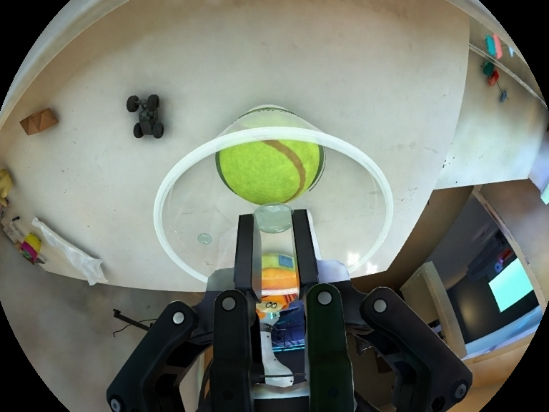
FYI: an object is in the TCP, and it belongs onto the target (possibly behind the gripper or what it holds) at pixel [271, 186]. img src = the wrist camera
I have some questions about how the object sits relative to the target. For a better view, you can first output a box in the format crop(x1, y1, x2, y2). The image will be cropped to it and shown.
crop(230, 160, 330, 260)
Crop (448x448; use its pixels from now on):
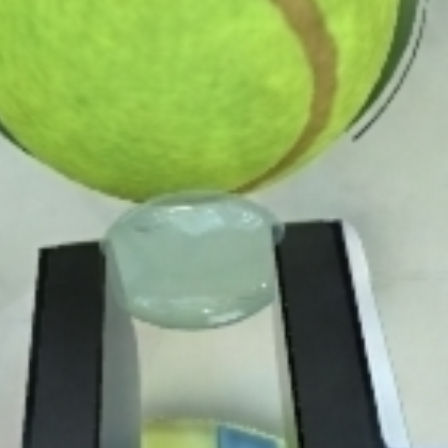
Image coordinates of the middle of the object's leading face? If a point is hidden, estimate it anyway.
[194, 240]
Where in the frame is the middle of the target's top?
[186, 118]
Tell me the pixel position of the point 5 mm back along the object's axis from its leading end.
[196, 279]
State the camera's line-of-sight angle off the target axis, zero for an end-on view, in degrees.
38 deg
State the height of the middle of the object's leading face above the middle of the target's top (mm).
16.4 mm
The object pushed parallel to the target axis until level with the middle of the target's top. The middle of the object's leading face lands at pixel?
[186, 143]
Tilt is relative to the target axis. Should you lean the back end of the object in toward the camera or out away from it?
toward
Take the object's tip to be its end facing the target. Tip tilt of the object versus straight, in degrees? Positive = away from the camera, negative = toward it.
-8°
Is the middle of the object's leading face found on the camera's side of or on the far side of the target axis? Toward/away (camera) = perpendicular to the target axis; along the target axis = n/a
far side
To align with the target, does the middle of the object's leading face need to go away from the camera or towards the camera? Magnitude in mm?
towards, 3.7 mm
